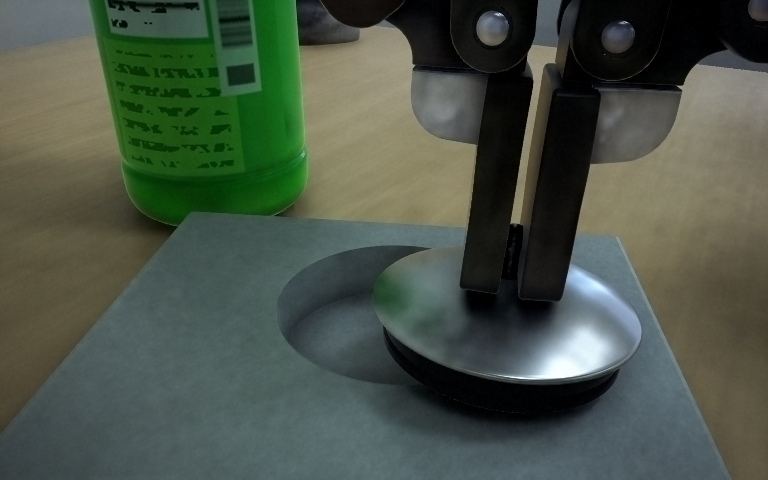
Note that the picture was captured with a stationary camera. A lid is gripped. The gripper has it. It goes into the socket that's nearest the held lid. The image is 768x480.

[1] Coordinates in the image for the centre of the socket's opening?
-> [399, 303]

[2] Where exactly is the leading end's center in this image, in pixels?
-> [498, 338]

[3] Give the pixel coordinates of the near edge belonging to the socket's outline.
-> [384, 384]

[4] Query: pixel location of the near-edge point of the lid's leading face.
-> [504, 412]

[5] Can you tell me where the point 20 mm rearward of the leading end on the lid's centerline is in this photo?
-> [512, 246]

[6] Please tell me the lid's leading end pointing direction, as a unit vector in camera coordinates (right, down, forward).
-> [-0.06, 0.91, 0.41]

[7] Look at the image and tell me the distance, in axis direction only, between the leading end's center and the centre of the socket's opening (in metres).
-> 0.0030 m

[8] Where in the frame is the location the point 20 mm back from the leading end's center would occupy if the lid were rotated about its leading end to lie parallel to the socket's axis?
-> [509, 249]

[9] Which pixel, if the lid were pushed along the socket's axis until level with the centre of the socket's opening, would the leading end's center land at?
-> [497, 350]

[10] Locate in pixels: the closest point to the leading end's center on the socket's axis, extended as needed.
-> [399, 292]

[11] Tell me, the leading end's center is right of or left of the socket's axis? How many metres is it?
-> Right, 0.0211 m

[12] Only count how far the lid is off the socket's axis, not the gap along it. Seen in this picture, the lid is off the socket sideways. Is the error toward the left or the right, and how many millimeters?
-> Toward the right, 21.1 mm

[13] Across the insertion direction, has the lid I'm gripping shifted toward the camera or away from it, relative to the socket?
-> It has shifted toward the camera.

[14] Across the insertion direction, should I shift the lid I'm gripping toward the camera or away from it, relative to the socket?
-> I should shift it away from the camera.

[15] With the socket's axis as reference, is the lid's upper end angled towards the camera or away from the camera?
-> Away

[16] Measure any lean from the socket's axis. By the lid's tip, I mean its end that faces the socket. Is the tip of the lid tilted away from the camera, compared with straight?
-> No

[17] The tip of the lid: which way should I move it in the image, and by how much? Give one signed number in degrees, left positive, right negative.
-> -2°

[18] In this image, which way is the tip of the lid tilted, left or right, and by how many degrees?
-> Left, 2 degrees
